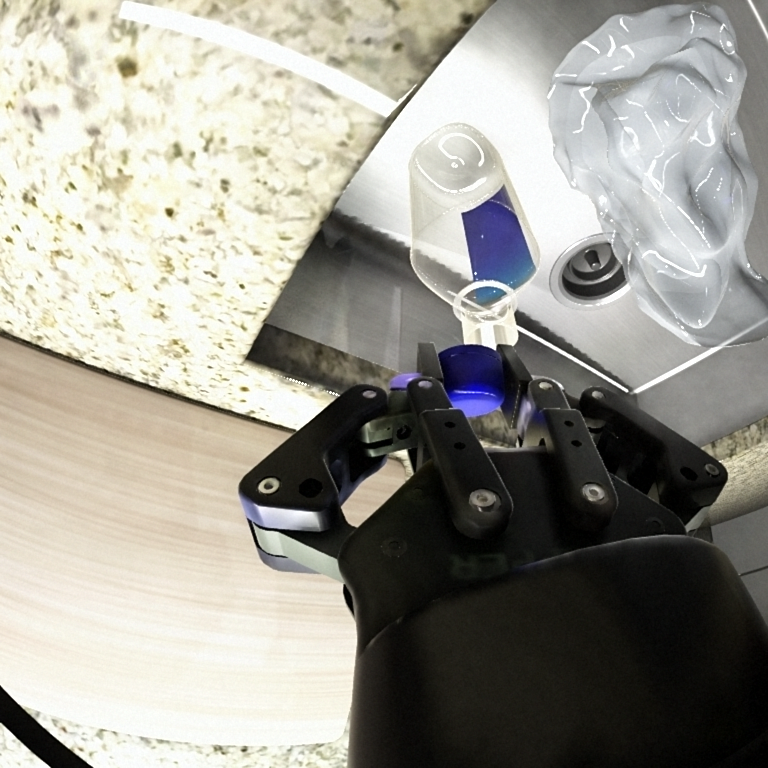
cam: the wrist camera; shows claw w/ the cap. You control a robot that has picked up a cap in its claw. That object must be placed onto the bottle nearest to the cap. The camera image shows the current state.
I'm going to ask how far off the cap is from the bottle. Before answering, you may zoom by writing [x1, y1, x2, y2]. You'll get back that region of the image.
[370, 230, 570, 430]
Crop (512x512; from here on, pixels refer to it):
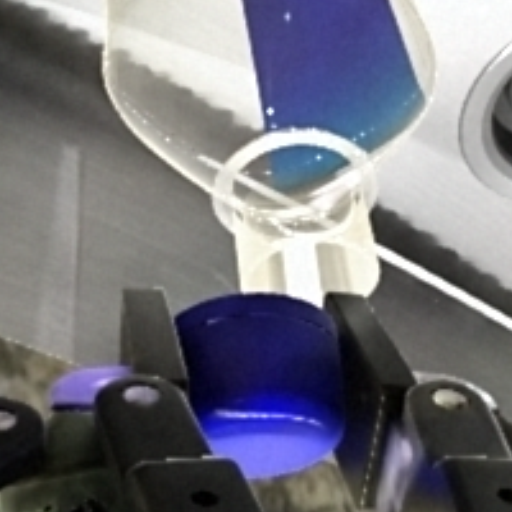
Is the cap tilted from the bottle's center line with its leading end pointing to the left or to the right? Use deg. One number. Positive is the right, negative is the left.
0
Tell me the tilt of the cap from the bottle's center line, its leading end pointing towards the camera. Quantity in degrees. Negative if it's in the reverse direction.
4
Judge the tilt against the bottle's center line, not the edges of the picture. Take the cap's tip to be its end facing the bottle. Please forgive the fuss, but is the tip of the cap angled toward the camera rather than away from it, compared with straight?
Yes
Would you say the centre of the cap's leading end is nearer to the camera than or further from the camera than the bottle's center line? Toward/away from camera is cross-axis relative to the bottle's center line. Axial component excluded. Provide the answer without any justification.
Nearer
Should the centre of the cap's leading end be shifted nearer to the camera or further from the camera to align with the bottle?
Further
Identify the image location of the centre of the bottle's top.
(310,279)
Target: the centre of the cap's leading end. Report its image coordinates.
(247,339)
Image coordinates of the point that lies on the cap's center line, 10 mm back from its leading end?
(252,393)
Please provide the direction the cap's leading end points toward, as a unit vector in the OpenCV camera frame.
[0.02, -0.89, 0.45]
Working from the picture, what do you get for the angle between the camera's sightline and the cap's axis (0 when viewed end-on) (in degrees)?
61
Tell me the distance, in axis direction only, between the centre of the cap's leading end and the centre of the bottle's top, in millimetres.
15
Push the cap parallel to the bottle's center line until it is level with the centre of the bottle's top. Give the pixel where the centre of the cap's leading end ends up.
(239,267)
